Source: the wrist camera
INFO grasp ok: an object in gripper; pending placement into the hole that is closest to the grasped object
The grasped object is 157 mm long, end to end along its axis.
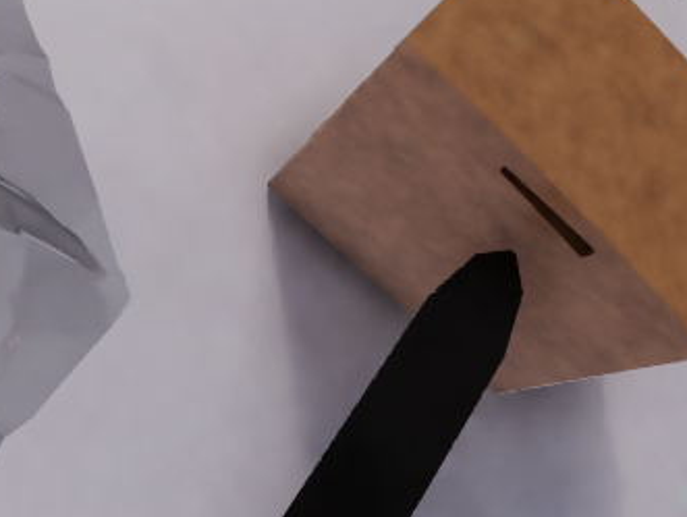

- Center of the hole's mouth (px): [544, 213]
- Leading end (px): [513, 251]
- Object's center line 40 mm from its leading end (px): [385, 453]
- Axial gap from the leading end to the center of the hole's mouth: 3.1 mm
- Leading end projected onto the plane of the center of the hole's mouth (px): [523, 238]
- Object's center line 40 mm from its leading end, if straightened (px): [370, 442]
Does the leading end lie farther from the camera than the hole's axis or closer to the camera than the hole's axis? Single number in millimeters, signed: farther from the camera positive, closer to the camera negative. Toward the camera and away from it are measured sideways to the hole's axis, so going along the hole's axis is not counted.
10.2
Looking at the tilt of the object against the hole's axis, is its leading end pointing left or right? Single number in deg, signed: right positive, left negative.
-4
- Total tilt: 4°
